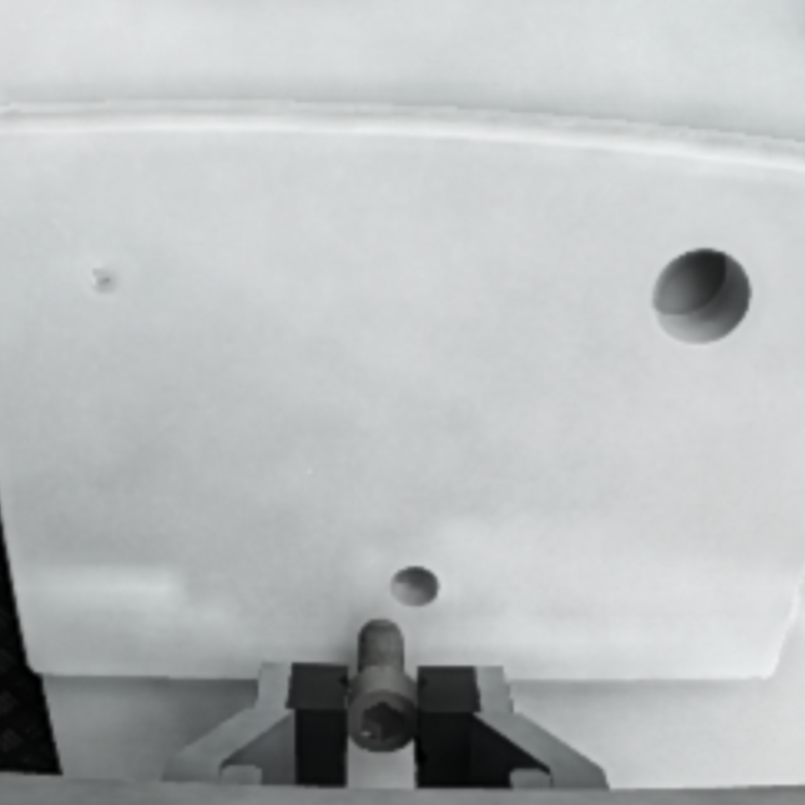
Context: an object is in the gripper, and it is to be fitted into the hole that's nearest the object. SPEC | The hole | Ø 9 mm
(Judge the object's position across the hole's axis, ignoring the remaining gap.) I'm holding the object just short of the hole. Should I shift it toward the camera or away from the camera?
I should shift it toward the camera.
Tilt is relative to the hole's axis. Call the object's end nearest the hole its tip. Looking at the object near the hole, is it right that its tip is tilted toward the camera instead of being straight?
No
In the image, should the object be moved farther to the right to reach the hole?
Yes
